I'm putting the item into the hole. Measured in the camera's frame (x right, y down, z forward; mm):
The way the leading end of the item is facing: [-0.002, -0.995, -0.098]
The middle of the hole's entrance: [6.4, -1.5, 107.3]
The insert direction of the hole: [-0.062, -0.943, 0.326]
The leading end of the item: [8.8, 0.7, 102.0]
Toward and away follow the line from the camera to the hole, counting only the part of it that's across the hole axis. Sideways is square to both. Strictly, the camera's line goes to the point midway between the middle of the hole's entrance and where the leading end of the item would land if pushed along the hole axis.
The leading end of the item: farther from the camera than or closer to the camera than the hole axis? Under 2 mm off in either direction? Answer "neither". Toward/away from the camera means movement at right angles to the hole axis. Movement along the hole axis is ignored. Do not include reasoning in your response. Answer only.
Closer

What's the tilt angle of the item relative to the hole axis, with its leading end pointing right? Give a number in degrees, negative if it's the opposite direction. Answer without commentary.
5

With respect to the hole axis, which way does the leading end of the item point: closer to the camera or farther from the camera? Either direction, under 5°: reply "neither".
Closer

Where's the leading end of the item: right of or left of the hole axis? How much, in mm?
Right, 3 mm
